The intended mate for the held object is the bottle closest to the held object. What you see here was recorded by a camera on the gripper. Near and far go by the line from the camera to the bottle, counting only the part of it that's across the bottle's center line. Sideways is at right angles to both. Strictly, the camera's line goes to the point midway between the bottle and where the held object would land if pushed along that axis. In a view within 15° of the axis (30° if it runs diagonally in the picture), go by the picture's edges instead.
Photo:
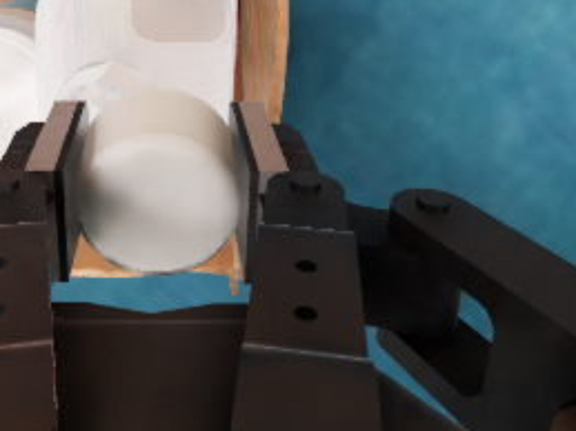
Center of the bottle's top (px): [100, 137]
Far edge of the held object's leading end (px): [129, 214]
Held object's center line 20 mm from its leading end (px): [156, 209]
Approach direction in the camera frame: [0.11, -0.28, 0.95]
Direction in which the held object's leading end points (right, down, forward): [0.02, -0.43, 0.90]
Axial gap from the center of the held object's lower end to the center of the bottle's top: 4 mm
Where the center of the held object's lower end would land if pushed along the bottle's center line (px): [160, 149]
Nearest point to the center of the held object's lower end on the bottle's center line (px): [96, 144]
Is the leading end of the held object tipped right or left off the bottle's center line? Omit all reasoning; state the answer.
Left
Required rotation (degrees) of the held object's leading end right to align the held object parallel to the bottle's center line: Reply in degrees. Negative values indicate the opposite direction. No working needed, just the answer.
8.7
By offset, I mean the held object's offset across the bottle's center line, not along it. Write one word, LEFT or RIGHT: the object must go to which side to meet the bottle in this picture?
LEFT
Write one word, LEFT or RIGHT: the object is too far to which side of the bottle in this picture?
RIGHT
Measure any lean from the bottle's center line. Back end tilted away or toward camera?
away
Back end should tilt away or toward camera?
toward
